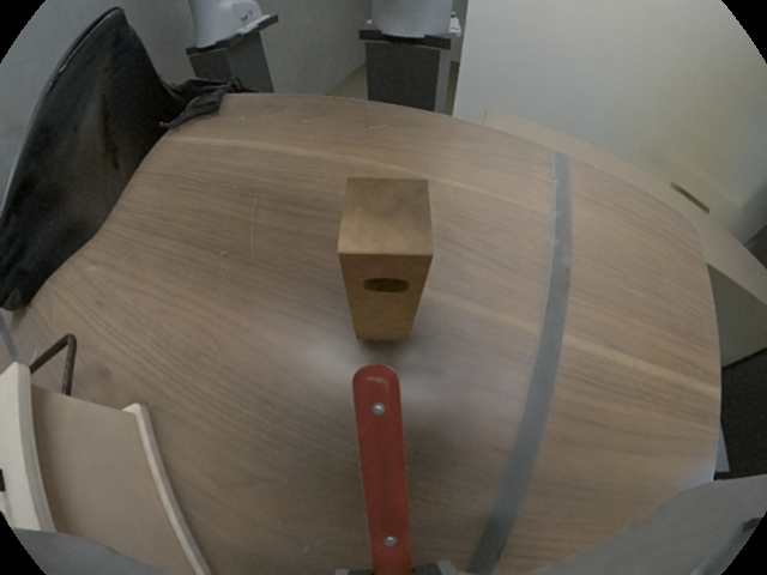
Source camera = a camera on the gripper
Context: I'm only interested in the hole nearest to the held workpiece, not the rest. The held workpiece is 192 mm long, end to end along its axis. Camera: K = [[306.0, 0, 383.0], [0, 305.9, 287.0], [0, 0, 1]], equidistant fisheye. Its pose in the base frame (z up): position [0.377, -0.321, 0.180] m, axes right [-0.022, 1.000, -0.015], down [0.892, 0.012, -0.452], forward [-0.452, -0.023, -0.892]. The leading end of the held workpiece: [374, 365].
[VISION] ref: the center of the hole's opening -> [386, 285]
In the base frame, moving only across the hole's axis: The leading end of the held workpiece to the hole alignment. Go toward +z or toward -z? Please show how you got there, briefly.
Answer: Move to the right ≈ 3.7 mm, along [0.00, 1.00, -0.03]
Move further from the camera ≈ -5.8 mm, along [0.00, -0.03, -1.00]
z: 3.7 × -0.03 + -5.8 × -1.0 = 5.7 mm
Answer: +z
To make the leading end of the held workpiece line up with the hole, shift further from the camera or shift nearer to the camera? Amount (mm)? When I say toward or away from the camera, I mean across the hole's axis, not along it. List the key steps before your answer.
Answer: Leading end at [374, 365], hole at [386, 285]
Gap along the axis ≈ 30.3 mm
Pushed straight in, it lands at [376, 291]
Its miss has a component of 6.5 px further from the camera
Scale that way ≈ 1.13 px/mm
Offset = 6.5 / 1.13 = 5.8 mm
Answer: 5.8 mm nearer
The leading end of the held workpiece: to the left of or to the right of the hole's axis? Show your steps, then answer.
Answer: Leading end at [374, 365], hole at [386, 285]
Gap along the axis ≈ 30.3 mm
Pushed straight in, it lands at [376, 291]
Its miss has a component of 9.3 px to the left
Scale that way ≈ 2.51 px/mm
Offset = 9.3 / 2.51 = 3.7 mm
Answer: Left
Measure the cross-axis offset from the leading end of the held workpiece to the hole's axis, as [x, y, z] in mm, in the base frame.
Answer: [0.0, 3.9, 5.7]
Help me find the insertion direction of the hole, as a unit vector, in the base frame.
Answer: [-1.00, 0.00, 0.00]
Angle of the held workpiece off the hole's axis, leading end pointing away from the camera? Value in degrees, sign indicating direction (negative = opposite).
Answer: -1
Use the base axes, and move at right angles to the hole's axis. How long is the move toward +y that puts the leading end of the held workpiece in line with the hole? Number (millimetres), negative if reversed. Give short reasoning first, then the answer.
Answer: Move to the right ≈ 3.7 mm, along [0.00, 1.00, -0.03]
Move further from the camera ≈ -5.8 mm, along [0.00, -0.03, -1.00]
y: 3.7 × 1.0 + -5.8 × -0.03 = 3.9 mm
Answer: 3.9
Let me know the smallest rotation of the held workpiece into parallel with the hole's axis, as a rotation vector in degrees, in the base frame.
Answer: [0, -2, -6]
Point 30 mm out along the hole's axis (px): [384, 361]
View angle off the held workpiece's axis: 79 degrees
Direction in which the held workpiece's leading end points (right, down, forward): [-0.08, -0.90, 0.43]
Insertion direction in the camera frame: [0.02, -0.89, 0.45]
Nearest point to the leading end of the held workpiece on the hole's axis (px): [384, 361]
